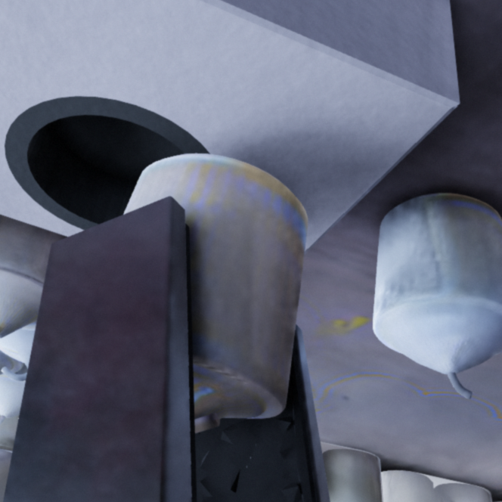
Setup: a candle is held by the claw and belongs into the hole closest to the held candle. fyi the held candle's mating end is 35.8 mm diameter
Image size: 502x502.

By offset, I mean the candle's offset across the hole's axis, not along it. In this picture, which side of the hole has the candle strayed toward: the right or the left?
It has strayed toward the right.

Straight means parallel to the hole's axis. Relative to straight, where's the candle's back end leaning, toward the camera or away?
It's leaning away from the camera.

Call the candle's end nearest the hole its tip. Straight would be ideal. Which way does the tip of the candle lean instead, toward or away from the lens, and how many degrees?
Toward the lens, 8°

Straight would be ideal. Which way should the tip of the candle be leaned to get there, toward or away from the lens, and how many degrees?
Away from the lens, 8°

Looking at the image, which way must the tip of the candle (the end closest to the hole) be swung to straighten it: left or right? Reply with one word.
left

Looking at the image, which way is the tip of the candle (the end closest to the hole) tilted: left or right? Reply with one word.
right

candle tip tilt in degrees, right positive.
4

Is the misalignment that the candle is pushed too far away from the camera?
No

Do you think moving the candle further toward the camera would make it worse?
Yes

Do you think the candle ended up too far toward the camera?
Yes
